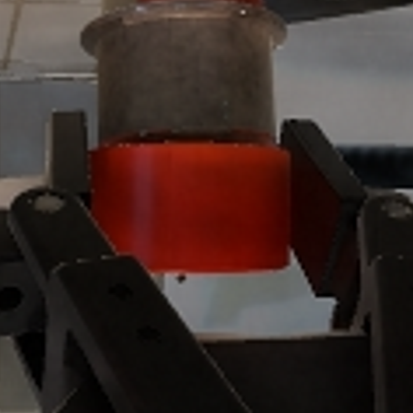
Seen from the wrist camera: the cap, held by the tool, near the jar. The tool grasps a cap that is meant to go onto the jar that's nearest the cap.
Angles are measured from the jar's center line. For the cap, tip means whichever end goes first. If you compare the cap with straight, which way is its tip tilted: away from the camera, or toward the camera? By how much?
Toward the camera, 3.8 degrees
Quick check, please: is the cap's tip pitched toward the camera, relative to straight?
Yes
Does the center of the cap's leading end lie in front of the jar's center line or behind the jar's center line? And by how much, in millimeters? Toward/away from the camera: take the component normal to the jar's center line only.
Unclear from this view: somewhere between 14.0 mm in front and 5.0 mm behind. A closer look or another angle would help.
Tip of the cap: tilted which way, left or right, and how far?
1.7° to the right
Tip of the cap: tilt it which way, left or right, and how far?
1.7° to the left
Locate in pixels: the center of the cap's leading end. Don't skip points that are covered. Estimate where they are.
[186, 153]
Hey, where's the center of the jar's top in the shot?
[187, 145]
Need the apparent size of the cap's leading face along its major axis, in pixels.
207
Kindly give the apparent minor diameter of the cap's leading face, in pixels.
20
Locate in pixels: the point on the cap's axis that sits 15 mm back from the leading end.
[186, 226]
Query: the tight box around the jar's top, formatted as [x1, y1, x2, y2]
[97, 128, 277, 159]
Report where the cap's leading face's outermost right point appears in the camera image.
[288, 153]
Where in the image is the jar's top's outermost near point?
[187, 128]
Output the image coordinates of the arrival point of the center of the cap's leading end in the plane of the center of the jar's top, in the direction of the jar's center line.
[186, 144]
